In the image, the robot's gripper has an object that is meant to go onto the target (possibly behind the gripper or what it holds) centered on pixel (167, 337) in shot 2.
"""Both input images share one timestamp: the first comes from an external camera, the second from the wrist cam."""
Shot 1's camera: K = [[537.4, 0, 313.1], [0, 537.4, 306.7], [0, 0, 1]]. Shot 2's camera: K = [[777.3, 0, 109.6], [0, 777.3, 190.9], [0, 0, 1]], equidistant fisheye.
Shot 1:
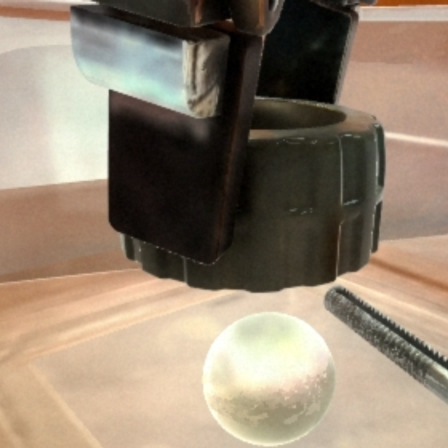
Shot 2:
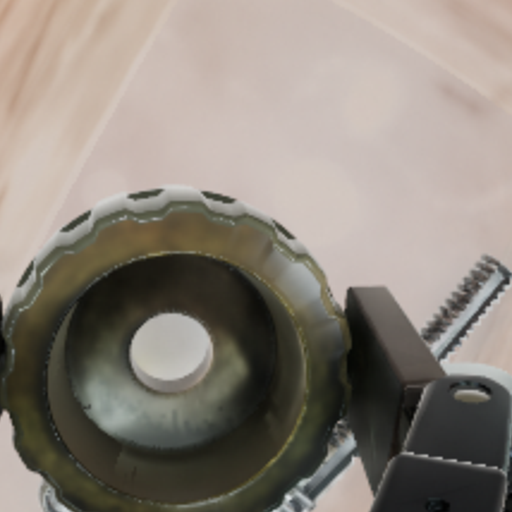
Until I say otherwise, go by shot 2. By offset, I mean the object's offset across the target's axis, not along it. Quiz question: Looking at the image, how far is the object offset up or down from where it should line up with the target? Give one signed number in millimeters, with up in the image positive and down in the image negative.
+4.9 mm
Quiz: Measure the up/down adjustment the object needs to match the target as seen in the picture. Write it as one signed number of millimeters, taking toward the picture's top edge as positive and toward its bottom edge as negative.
-4.9 mm
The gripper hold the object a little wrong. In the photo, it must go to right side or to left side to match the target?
Right side
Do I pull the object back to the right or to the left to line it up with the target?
right
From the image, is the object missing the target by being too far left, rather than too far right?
Yes
